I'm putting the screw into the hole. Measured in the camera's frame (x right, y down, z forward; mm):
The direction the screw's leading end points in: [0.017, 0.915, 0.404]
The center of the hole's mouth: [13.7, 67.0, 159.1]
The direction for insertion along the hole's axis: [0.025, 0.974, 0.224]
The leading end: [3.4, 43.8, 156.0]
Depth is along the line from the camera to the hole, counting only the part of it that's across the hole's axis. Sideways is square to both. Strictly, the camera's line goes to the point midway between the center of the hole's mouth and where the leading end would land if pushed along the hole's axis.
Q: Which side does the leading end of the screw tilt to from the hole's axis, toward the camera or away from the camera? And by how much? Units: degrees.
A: away, 10.8°
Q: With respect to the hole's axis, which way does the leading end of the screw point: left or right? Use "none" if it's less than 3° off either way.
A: none
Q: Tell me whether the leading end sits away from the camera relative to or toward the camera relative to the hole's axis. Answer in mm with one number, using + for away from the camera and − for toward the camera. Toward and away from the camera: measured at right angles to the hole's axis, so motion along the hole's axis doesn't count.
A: 1.7
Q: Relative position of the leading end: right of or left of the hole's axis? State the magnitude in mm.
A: left, 9.8 mm
